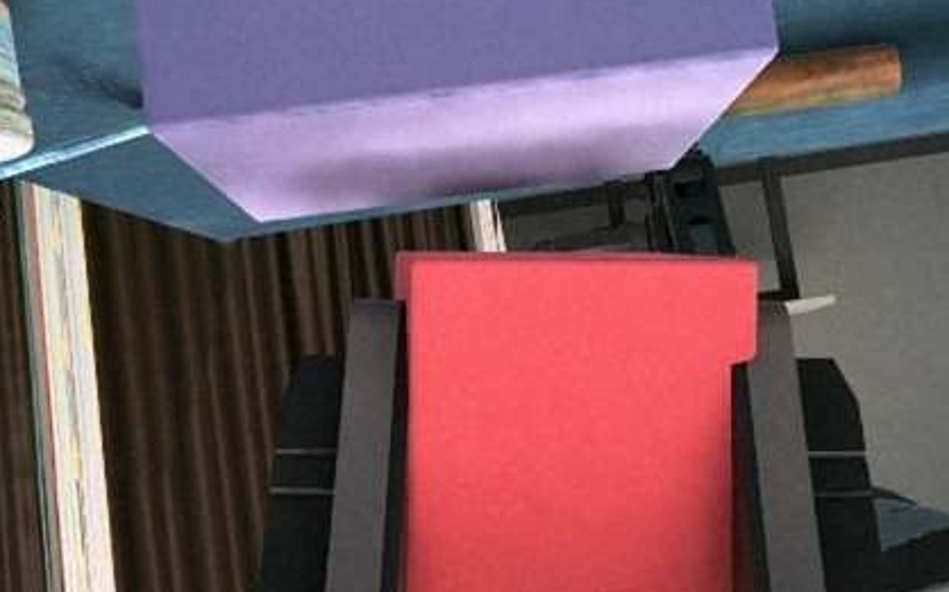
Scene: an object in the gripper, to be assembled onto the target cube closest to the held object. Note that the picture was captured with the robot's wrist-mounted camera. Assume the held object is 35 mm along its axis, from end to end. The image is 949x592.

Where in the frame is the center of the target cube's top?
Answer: (467, 155)
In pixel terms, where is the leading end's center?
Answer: (557, 254)
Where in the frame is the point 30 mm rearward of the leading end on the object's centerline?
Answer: (554, 518)
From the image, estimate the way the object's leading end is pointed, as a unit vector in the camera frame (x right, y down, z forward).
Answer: [0.01, -1.00, 0.00]
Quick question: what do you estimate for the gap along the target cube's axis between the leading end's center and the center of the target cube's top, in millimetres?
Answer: 9.0 mm
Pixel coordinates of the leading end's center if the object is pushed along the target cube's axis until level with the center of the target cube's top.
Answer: (546, 177)
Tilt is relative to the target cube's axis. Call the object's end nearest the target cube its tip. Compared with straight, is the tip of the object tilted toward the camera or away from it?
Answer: The tip is tilted 7° toward the camera.
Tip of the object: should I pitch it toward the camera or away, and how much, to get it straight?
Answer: Away, 7°
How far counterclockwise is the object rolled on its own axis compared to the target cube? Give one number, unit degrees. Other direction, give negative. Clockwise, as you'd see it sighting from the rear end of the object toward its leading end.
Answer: -5
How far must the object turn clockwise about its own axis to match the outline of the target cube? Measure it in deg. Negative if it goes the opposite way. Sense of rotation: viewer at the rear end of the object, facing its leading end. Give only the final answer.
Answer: -5
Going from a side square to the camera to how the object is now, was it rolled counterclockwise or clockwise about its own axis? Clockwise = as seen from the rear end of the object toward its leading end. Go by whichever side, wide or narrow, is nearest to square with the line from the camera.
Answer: Clockwise
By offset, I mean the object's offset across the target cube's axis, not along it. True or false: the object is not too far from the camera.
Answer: False
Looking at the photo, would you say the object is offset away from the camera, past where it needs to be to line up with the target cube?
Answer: Yes
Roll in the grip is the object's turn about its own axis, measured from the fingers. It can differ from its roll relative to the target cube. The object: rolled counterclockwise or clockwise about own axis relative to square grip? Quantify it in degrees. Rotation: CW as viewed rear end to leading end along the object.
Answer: Clockwise, 8°
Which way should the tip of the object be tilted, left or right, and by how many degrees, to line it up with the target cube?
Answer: Left, 9 degrees
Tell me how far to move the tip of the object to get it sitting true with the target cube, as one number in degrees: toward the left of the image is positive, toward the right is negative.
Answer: 9°
